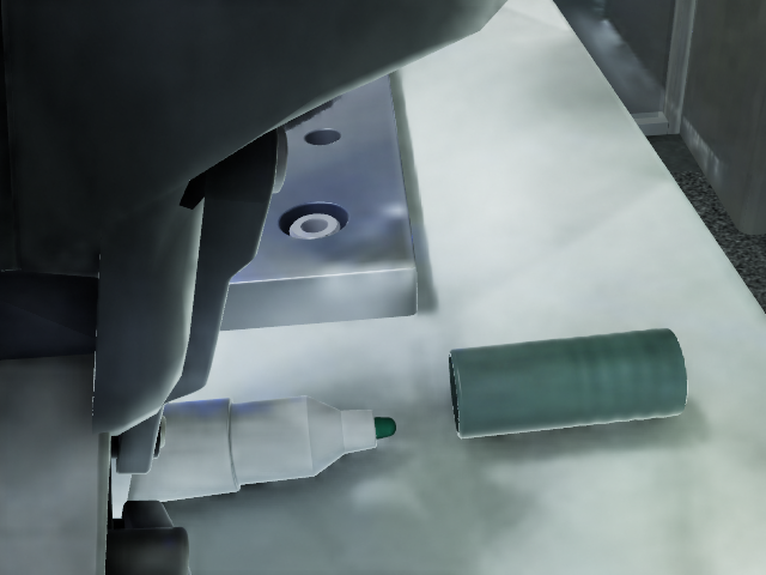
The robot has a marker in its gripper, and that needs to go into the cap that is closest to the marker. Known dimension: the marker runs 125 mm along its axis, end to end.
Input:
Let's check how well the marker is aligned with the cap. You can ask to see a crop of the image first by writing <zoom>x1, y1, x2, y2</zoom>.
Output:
<zoom>270, 290, 530, 550</zoom>
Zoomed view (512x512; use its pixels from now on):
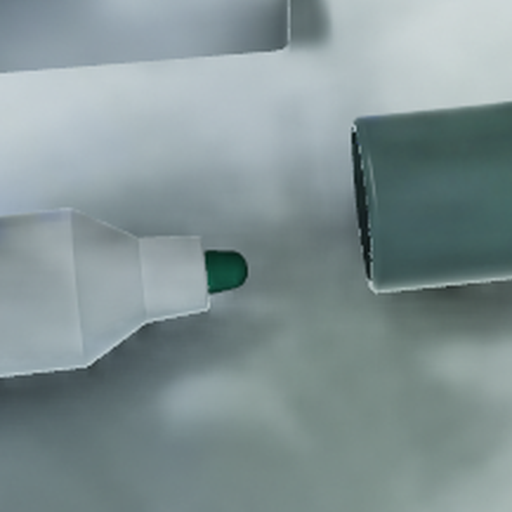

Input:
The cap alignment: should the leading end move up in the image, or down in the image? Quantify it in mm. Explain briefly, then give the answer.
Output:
Leading end at (247,268), cap at (361,205)
Gap along the axis ≈ 11.7 mm
Pushed straight in, it lands at (369,255)
Its miss has a component of 51.1 px down in the image
Scale that way ≈ 10.5 px/mm
Offset = 51.1 / 10.5 = 4.9 mm
Final answer: up, 4.9 mm

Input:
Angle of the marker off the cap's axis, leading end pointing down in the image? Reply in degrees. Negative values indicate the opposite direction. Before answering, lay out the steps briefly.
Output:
Leading end at (247,268)
20 mm back along its center line: (37,291)
If it were straight, that would be at (38,289)
The difference has a component of 1.3 px down in the image
At about 10.66 px/mm, that's 1.3 / 10.66 = 0.1 mm
Its back end leans asin(0.1 / 20) = 0° that way
Final answer: 0
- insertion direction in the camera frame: [0.99, -0.10, 0.00]
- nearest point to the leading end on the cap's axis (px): (242,217)
